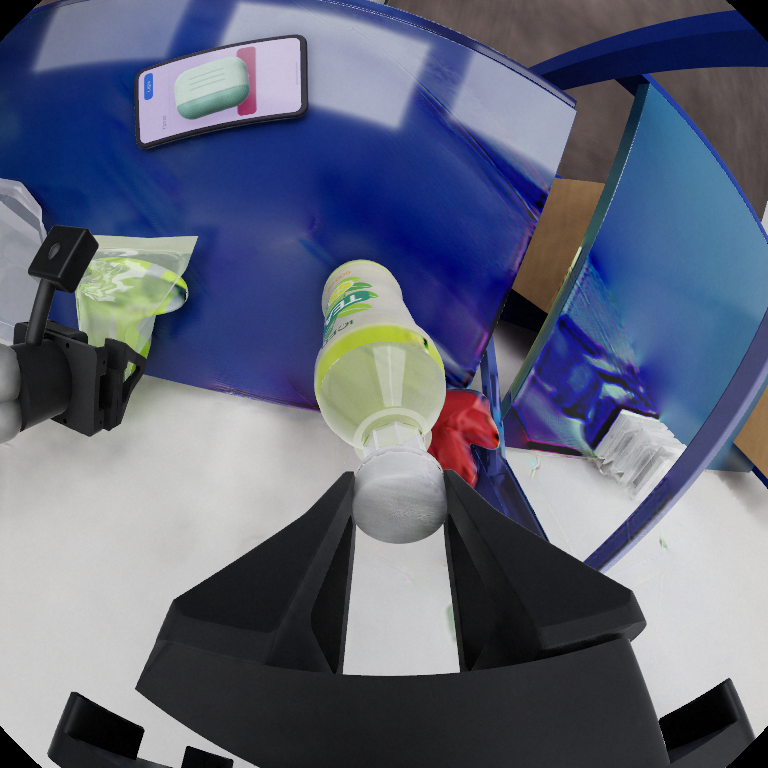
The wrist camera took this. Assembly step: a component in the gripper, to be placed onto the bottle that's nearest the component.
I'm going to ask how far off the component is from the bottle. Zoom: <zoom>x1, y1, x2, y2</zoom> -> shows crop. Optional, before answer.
<zoom>300, 400, 470, 570</zoom>
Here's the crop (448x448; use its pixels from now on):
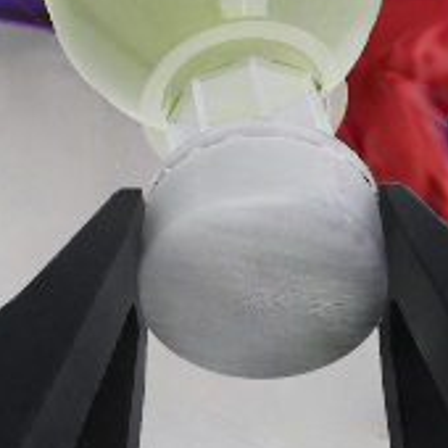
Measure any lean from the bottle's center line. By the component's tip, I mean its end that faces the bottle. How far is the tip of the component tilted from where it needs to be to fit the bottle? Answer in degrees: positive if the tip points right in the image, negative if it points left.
+8°
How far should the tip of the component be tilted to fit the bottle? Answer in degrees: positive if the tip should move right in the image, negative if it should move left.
-8°
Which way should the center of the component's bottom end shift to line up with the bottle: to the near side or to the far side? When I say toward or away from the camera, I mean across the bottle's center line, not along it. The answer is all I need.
far side
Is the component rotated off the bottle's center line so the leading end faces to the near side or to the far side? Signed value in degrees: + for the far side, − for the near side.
11
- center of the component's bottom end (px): (262, 217)
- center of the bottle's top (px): (261, 174)
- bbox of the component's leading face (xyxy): [145, 118, 379, 301]
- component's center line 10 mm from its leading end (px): (262, 267)
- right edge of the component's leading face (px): (379, 198)
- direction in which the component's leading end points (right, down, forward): [0.03, -0.38, 0.92]
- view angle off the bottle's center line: 47 degrees
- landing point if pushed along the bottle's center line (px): (248, 159)
